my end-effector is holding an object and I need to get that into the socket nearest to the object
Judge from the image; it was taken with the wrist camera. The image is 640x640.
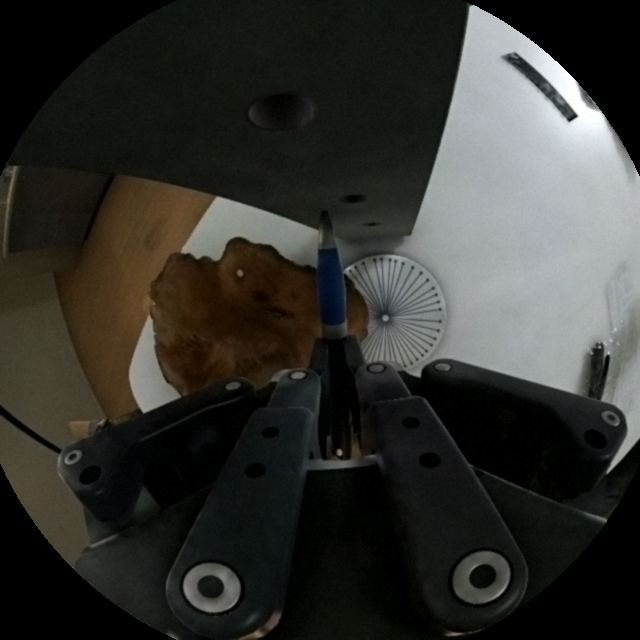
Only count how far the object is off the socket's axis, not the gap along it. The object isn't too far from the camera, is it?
Yes, it is.
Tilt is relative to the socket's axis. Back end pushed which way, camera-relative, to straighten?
Toward the camera.
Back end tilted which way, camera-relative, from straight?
Away from the camera.
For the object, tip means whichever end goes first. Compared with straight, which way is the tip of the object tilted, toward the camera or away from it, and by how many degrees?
Toward the camera, 7°
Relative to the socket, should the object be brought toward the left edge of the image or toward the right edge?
It should be brought toward the right edge.
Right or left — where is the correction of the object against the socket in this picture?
Right
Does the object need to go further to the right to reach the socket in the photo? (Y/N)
Y
